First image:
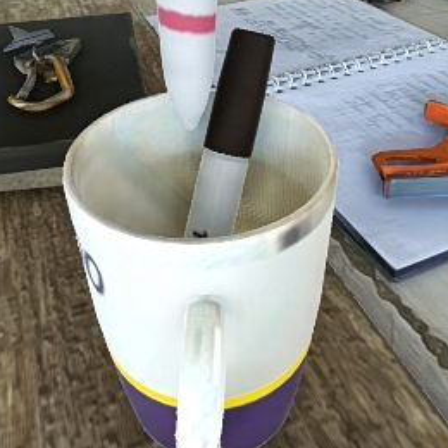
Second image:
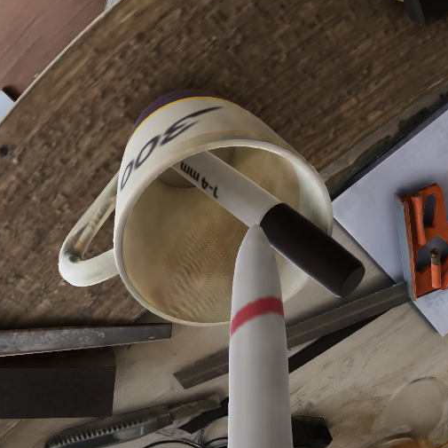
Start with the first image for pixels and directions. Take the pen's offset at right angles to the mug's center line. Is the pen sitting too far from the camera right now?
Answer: Yes
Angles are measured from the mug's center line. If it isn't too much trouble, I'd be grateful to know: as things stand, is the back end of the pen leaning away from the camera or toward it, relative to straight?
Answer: Toward
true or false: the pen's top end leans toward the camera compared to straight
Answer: true
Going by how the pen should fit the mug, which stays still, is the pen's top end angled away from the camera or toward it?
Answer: The top end is angled 16.6 degrees toward the camera.
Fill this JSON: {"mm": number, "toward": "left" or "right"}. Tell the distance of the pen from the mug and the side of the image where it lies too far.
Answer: {"mm": 2.9, "toward": "left"}
